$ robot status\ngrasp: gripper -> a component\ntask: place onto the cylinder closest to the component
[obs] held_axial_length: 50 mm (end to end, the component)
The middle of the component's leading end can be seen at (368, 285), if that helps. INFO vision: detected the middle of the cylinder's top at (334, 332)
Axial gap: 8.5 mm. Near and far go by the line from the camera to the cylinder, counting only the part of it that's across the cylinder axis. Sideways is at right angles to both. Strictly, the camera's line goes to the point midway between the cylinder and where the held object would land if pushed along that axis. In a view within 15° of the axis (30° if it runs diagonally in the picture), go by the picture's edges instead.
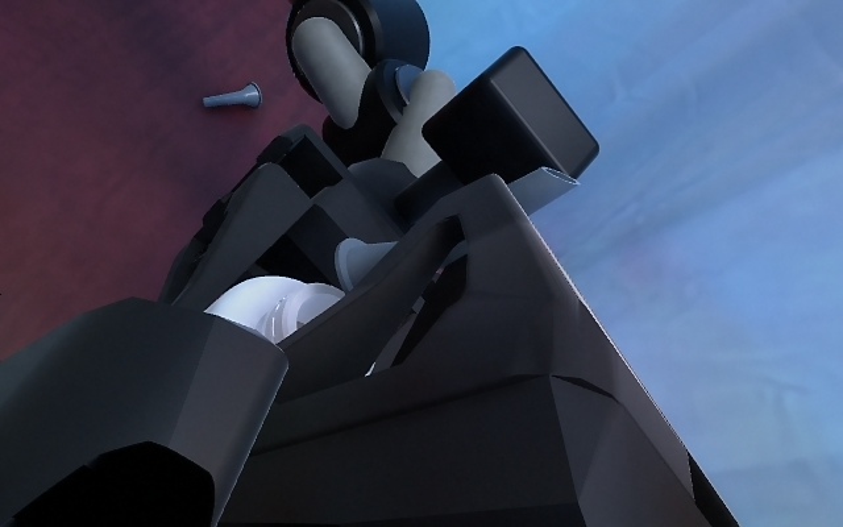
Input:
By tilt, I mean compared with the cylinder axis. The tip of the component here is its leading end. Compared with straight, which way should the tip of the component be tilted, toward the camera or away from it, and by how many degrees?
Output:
Away from the camera, 15°
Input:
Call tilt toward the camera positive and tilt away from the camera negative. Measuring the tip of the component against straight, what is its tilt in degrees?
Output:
+15°
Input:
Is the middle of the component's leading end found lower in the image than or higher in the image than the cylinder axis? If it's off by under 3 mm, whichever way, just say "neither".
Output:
Higher
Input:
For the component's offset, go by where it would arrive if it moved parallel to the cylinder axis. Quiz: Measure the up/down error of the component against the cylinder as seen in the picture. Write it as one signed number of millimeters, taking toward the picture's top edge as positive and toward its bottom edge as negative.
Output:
+4 mm
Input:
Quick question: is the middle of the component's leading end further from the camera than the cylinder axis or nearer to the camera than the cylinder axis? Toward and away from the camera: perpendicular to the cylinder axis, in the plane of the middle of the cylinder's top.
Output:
Further
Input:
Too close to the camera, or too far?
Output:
Too far.
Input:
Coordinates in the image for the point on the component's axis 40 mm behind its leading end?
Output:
(527, 194)
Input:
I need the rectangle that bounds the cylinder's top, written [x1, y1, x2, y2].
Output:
[284, 281, 379, 388]
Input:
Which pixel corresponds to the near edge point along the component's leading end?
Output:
(348, 299)
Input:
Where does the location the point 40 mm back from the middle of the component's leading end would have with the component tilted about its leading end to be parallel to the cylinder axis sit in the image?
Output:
(505, 189)
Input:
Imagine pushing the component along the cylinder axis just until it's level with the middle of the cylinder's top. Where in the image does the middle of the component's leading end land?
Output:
(345, 301)
